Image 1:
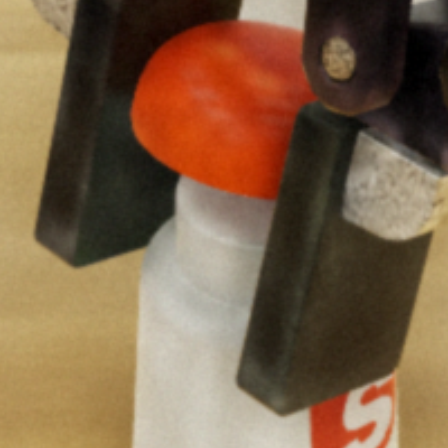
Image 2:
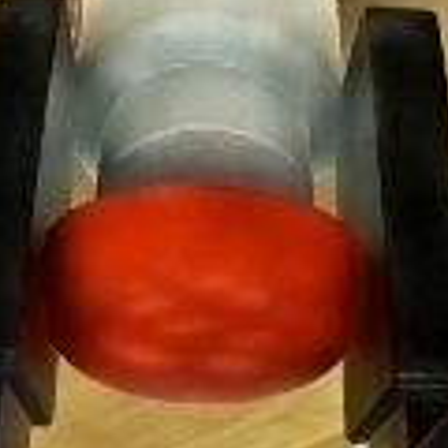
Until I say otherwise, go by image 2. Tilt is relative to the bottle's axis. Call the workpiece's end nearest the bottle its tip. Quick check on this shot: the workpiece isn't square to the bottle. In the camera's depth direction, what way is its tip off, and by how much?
Toward the camera, 14°
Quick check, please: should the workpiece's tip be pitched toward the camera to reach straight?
No
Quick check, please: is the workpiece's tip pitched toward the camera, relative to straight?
Yes
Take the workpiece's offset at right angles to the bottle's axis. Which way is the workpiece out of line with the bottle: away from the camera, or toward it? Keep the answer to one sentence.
It is out of line toward the camera.
